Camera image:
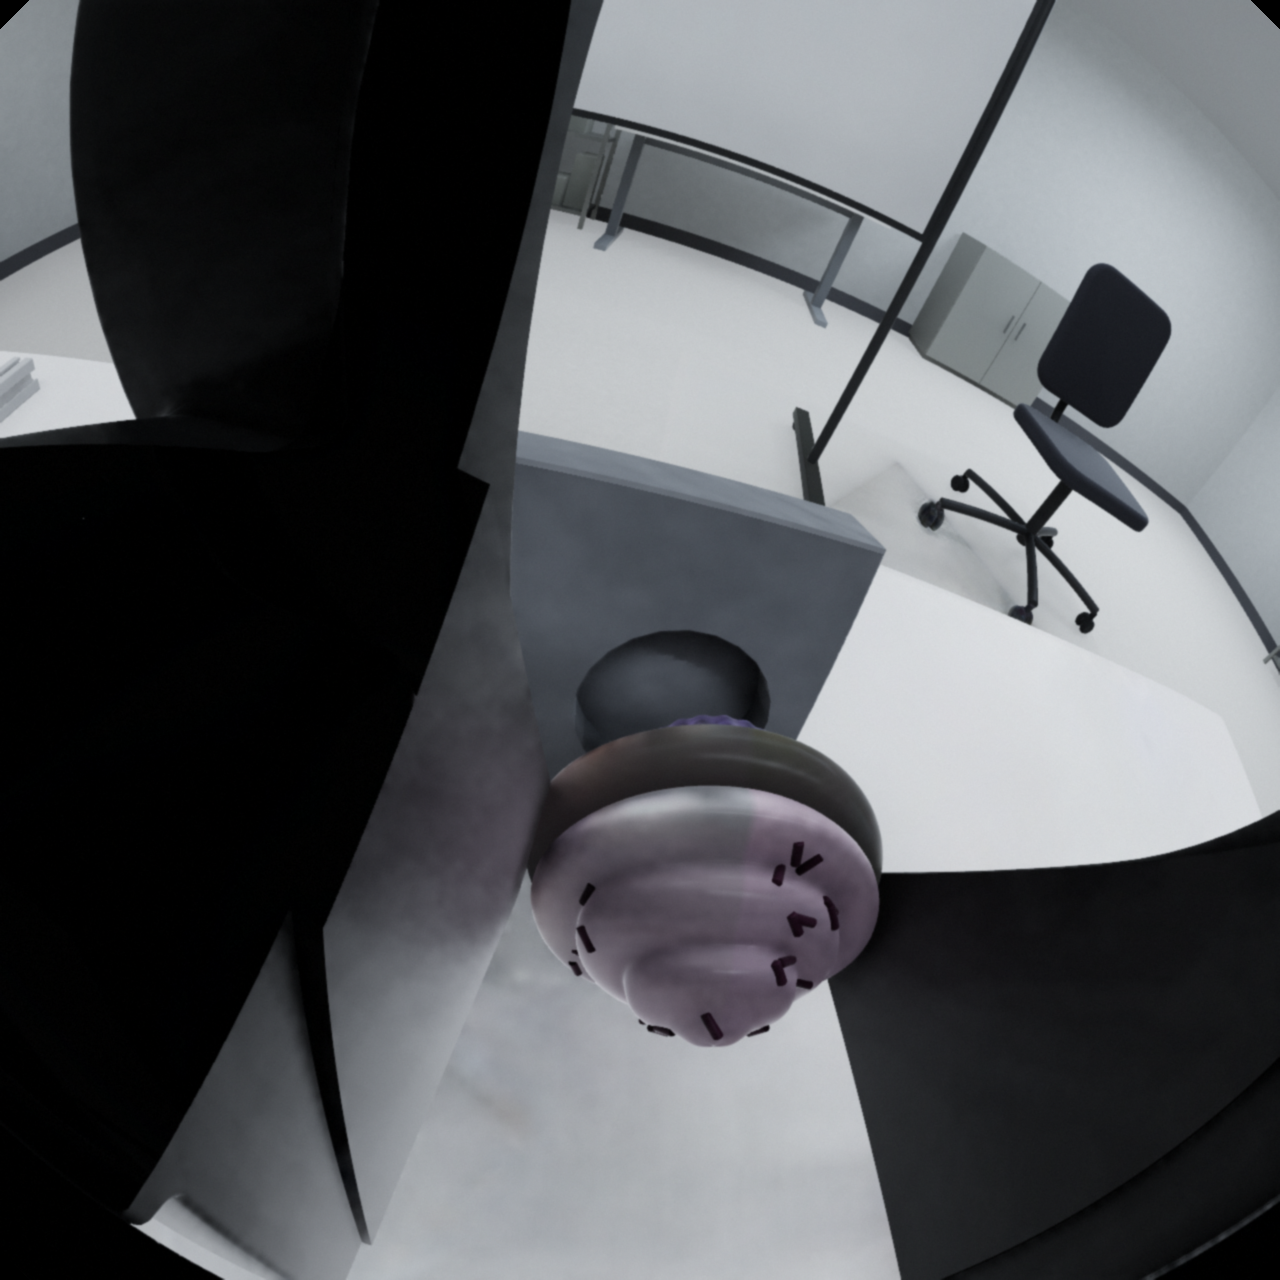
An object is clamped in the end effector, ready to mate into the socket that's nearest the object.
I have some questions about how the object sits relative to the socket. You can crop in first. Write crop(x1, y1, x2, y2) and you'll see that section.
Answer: crop(330, 490, 1120, 1280)
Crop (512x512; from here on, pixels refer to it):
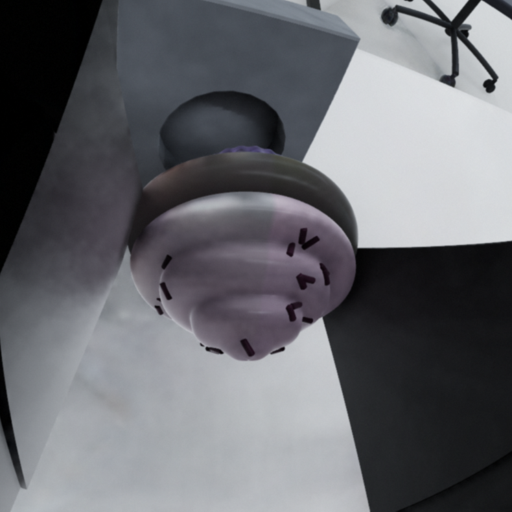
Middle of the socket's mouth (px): [222, 146]
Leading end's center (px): [245, 187]
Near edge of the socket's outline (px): [211, 91]
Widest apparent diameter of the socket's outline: 129 px
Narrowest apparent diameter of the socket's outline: 101 px
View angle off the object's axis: 39°
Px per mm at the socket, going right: 3.1
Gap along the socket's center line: 19.6 mm
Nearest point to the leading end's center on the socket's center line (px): [228, 189]
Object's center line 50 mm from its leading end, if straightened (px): [276, 355]

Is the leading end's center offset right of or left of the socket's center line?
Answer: Right

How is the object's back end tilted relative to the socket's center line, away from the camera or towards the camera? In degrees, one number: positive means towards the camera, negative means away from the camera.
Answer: 7

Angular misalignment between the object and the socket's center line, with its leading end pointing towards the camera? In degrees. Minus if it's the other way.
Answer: -7

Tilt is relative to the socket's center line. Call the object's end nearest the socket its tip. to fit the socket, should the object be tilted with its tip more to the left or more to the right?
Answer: left

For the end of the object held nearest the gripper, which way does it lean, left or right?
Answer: left
